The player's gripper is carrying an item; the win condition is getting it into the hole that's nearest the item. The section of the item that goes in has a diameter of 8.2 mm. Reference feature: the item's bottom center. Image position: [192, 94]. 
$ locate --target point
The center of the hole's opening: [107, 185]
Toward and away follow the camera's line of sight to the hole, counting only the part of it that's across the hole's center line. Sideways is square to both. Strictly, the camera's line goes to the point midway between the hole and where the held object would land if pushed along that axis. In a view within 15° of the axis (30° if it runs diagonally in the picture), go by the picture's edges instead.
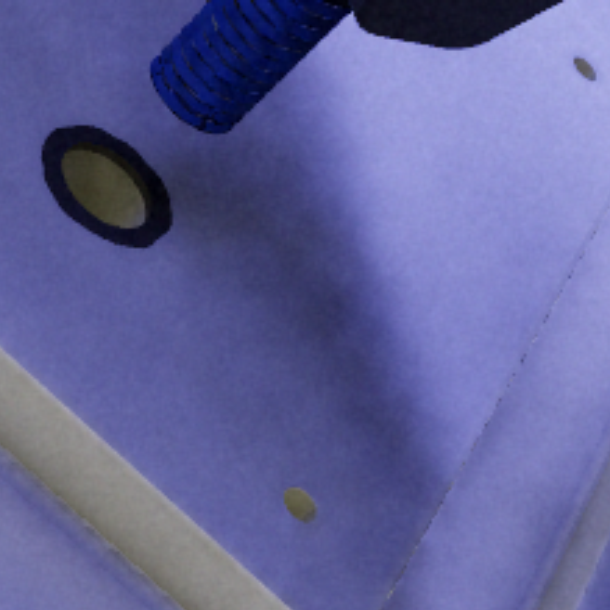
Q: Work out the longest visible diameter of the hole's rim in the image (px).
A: 107 px

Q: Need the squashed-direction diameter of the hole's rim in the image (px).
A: 62 px

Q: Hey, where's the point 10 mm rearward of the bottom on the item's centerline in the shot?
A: [271, 14]

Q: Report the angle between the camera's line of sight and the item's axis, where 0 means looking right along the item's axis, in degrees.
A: 59°

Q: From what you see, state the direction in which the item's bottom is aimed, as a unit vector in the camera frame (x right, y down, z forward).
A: [-0.62, 0.47, 0.63]

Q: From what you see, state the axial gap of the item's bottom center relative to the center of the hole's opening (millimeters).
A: 13.4 mm

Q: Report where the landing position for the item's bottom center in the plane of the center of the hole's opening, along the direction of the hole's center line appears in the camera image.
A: [103, 197]

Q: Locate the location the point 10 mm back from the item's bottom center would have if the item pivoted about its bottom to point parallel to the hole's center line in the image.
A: [264, 10]

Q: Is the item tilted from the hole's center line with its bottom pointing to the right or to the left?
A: left

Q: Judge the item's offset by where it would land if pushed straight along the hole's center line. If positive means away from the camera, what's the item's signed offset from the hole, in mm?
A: -1.6 mm
